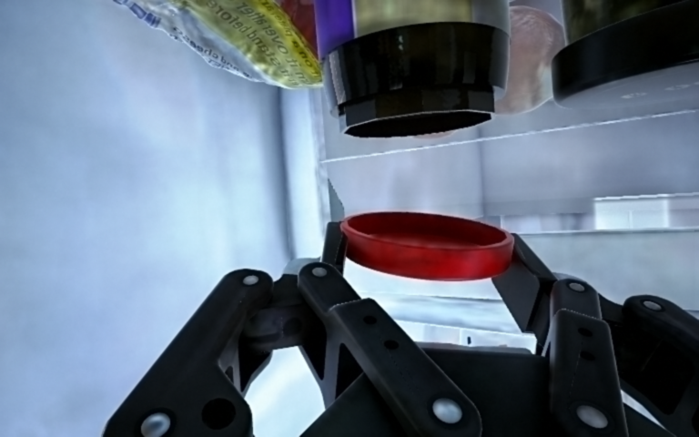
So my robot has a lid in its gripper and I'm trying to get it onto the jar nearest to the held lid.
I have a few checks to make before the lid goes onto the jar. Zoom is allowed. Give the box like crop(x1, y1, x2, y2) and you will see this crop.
crop(310, 10, 590, 290)
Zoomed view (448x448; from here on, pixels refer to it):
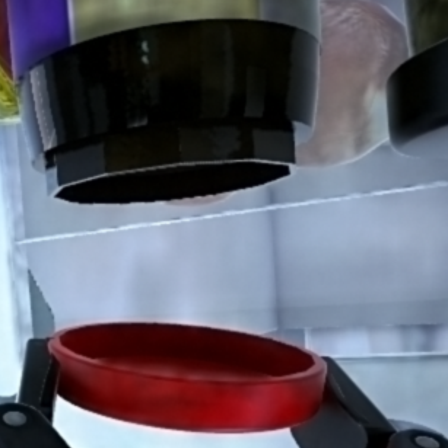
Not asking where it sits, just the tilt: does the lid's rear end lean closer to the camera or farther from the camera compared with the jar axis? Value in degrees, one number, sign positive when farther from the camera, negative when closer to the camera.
6
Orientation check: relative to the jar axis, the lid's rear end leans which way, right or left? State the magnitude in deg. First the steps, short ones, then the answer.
Leading end at (183, 345)
10 mm back along its center line: (179, 386)
If it were straight, that would be at (185, 387)
The difference has a component of 6.6 px left
At about 4.25 px/mm, that's 6.6 / 4.25 = 1.6 mm
Its rear end leans asin(1.6 / 10) = 9° that way, so its leading end points right
Answer: Left, 9°
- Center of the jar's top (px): (170, 185)
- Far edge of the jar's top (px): (171, 200)
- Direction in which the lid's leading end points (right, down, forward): [0.05, -0.98, -0.19]
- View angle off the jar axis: 82°
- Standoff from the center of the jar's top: 37.8 mm
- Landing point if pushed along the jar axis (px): (171, 185)
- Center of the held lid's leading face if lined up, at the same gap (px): (181, 345)
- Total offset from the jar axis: 0.5 mm
